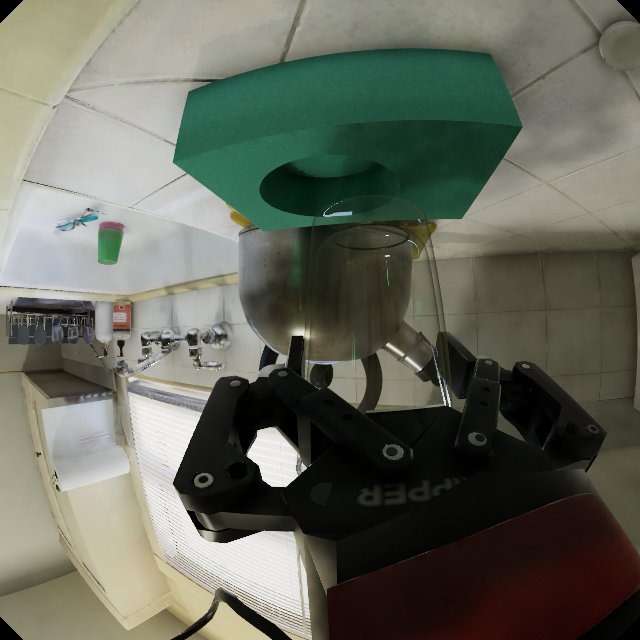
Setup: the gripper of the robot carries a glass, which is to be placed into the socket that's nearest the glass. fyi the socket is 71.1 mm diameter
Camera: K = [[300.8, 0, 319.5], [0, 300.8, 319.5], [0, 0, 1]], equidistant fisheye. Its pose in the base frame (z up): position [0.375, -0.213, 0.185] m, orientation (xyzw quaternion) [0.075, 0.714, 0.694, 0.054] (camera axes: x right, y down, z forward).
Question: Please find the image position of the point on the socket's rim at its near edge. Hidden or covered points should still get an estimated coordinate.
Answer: [321, 155]
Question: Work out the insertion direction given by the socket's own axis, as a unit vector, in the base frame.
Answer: [0.00, 0.00, -1.00]
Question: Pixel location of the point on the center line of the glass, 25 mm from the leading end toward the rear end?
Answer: [371, 260]
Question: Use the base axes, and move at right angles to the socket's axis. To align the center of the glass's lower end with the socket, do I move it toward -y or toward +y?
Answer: -y
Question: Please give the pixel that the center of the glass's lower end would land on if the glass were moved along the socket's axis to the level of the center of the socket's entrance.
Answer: [368, 204]
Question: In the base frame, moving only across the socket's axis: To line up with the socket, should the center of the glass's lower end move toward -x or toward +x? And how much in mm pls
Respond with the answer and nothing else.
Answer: +x, 19 mm
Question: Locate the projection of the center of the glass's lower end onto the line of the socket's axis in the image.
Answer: [330, 205]
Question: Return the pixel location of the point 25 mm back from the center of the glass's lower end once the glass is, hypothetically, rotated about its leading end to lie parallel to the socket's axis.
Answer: [371, 260]
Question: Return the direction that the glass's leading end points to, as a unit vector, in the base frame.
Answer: [0.00, 0.03, -1.00]
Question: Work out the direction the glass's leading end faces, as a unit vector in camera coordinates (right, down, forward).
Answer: [-0.02, -1.00, 0.06]
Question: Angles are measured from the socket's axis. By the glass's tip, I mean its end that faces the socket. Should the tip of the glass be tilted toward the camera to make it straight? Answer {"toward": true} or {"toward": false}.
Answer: {"toward": true}
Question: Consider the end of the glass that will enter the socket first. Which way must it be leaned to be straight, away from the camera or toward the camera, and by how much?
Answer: Toward the camera, 2°
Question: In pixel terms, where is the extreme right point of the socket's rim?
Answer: [399, 189]
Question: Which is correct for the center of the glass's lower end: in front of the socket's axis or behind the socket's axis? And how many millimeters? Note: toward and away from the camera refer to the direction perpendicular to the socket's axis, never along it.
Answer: behind, 19 mm
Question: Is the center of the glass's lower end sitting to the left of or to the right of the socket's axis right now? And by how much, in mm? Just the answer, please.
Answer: right, 20 mm
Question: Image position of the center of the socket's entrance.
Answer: [329, 192]
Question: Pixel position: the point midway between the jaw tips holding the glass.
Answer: [369, 342]
